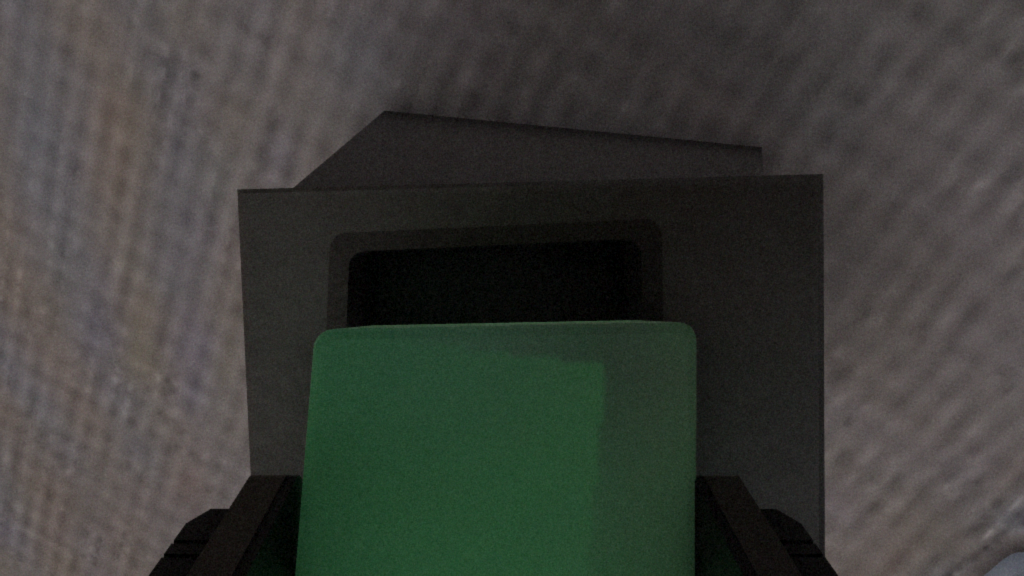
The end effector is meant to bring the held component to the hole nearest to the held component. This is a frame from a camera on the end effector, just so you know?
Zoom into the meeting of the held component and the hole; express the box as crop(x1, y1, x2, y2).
crop(220, 66, 730, 576)
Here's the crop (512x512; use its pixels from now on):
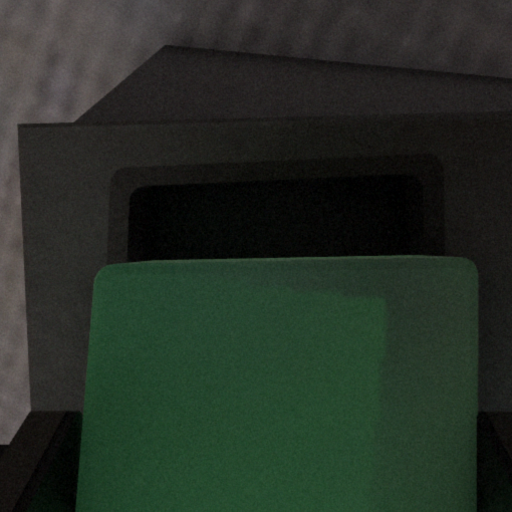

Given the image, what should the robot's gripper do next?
Tilt the held component's back end 5 degrees toward the bottom of the picture, pivoting on its leading end. Move the held component 0.6 mm left and 13.7 mm toward the top of the picture. Then slide it straight in.

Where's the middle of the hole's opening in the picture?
(270,321)

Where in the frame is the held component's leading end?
(274,397)

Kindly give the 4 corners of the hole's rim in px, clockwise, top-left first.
(111,182), (422,173), (427,456), (123,467)

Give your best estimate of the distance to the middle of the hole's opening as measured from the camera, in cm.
19.8 cm

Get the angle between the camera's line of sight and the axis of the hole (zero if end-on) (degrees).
10 degrees

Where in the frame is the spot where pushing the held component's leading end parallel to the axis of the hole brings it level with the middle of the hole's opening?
(273,393)

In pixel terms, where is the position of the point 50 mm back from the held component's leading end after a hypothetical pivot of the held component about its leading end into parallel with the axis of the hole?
(279,485)

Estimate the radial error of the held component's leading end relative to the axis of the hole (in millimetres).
13.7 mm
